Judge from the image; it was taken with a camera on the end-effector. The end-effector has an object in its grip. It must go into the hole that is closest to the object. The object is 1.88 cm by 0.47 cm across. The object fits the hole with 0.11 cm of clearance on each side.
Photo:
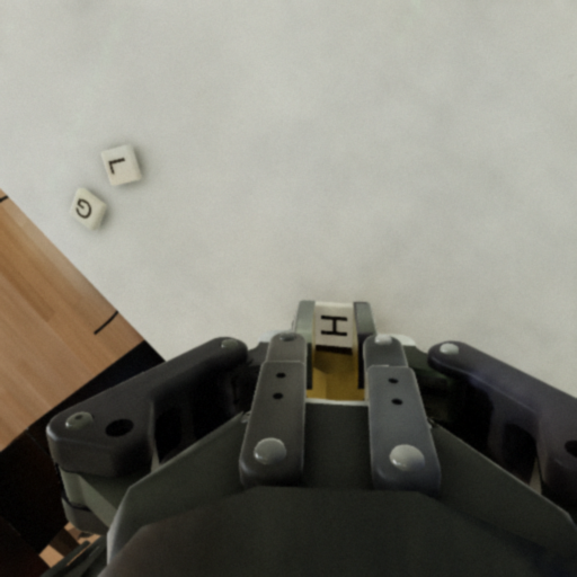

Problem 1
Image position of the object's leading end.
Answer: (335, 344)
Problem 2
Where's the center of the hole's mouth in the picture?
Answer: (336, 348)
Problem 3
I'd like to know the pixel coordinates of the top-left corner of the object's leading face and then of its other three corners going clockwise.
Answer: (315, 340), (357, 343), (356, 348), (313, 345)
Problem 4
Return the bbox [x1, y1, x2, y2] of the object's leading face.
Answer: [313, 340, 357, 348]
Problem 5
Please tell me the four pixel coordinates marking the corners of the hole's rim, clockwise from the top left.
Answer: (314, 341), (362, 348), (360, 356), (311, 349)
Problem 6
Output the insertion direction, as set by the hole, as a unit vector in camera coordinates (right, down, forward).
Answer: [0.01, 0.93, 0.36]
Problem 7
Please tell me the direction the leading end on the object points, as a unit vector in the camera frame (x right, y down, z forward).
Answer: [0.03, 0.94, 0.34]
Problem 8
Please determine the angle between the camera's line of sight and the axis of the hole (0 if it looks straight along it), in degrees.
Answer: 61
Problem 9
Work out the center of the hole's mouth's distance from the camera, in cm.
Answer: 18.3 cm
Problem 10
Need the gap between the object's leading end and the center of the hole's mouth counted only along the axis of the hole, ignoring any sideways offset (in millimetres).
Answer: 0
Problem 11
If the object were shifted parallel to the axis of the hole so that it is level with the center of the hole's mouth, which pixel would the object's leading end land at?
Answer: (335, 345)
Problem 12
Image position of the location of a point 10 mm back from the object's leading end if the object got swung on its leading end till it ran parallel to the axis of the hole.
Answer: (336, 323)
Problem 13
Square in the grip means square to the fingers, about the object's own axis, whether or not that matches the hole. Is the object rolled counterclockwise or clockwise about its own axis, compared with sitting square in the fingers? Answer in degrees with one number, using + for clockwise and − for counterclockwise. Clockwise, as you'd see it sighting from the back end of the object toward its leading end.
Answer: +8
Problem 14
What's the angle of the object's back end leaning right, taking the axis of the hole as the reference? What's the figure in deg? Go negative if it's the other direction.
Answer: -1
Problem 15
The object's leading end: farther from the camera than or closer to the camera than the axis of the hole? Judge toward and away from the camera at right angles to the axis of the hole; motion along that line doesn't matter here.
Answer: farther
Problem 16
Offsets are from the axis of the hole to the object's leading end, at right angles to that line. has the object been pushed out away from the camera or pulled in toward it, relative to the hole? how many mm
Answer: pushed out away from the camera, 3 mm
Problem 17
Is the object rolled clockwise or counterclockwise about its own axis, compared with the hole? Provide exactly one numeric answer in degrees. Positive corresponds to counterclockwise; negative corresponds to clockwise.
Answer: +3
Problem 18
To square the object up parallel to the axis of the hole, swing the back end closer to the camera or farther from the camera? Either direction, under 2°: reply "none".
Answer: none
